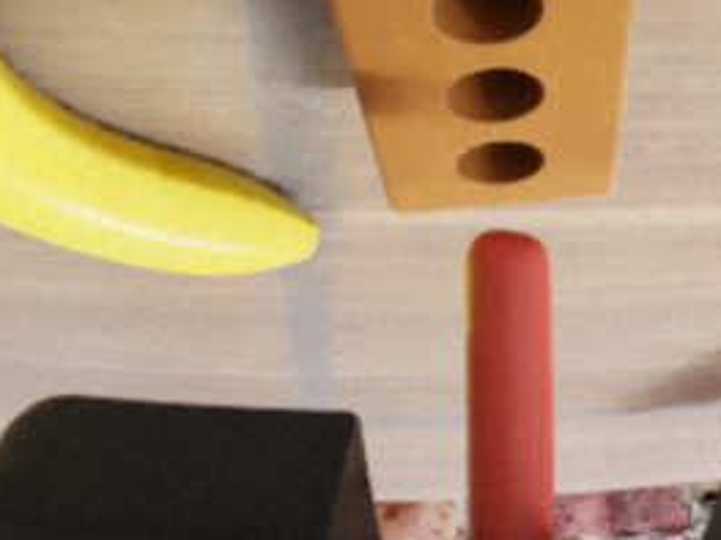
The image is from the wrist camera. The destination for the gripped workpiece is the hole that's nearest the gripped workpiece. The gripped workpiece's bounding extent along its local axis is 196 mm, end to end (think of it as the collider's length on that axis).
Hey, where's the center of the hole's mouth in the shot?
(493, 96)
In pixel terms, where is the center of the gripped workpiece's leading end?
(506, 236)
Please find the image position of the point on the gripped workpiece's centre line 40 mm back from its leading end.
(491, 454)
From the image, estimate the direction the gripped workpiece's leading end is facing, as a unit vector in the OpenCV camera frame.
[0.09, -0.78, 0.62]
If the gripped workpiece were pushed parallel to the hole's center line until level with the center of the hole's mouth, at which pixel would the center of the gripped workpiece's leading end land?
(492, 84)
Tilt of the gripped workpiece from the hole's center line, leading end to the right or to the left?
right
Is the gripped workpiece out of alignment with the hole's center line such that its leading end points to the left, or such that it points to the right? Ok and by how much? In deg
right, 8°
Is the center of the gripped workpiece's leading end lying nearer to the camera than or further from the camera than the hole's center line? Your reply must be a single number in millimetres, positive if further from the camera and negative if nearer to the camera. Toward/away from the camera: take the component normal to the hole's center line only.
-4.4
